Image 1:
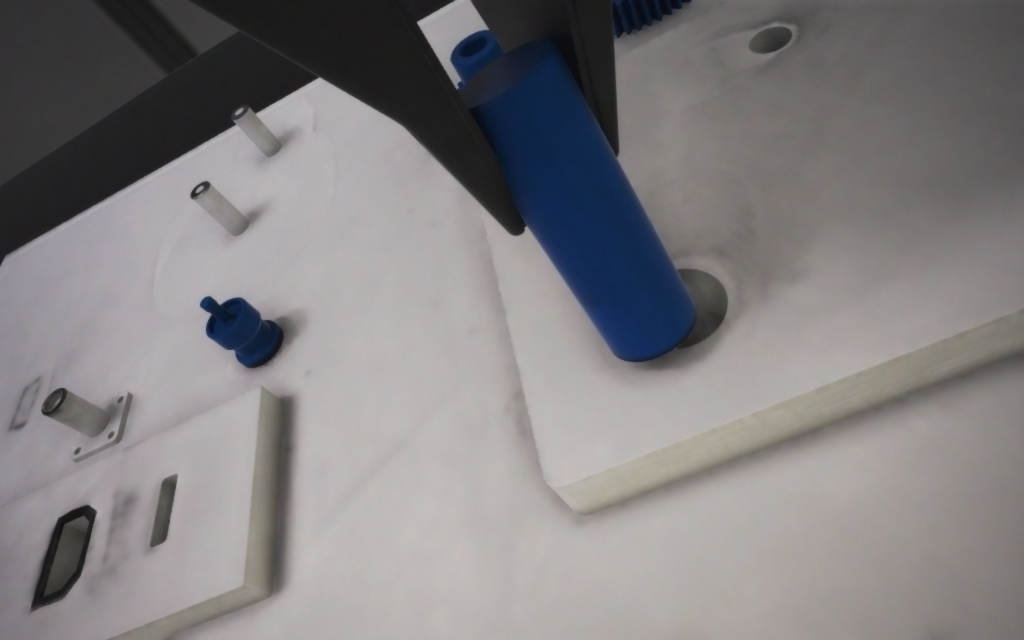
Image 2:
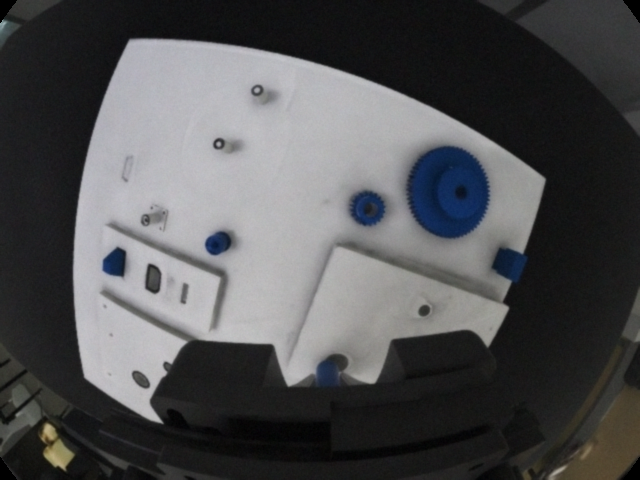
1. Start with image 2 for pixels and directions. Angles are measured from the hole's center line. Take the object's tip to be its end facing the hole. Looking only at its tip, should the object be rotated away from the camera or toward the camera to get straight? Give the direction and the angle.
Toward the camera, 14°
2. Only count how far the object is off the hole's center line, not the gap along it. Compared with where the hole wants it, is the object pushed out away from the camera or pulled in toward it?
Pushed out
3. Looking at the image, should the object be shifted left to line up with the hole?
No
